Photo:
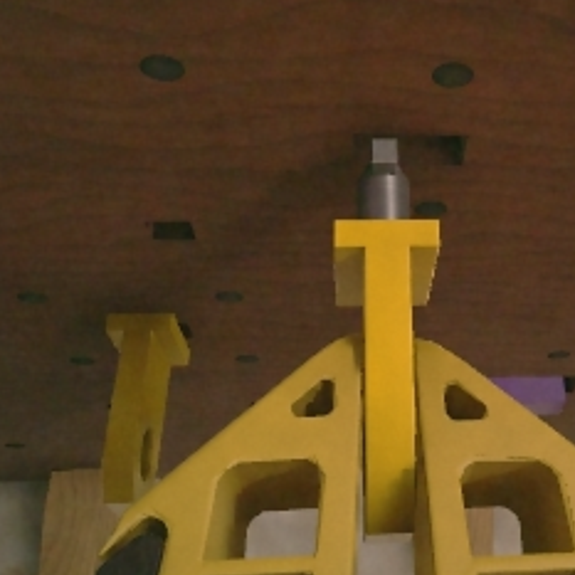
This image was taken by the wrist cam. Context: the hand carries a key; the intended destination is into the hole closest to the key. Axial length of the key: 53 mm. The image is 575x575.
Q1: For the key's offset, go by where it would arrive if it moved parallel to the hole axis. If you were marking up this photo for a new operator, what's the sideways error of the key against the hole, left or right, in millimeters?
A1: Left, 4.3 mm
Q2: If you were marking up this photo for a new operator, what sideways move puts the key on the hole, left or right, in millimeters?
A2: Right, 4.3 mm
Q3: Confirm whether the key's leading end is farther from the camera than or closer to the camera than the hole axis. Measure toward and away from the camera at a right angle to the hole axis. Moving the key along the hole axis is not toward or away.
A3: closer
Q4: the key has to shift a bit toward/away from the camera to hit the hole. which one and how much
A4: away, 3.4 mm
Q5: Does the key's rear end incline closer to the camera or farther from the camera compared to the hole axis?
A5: farther
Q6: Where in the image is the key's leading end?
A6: (382, 163)
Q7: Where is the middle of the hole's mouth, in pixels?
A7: (409, 149)
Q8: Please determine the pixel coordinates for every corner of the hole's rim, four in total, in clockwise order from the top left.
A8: (353, 133), (467, 135), (461, 164), (353, 163)
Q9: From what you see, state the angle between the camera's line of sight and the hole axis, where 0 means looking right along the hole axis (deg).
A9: 58
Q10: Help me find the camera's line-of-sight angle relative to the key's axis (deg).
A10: 62
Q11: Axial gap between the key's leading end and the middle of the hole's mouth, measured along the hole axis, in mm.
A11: 4.6 mm
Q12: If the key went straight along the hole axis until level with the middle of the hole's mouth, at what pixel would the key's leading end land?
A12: (382, 138)
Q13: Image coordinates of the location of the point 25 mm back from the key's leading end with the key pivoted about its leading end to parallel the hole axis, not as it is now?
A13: (382, 317)
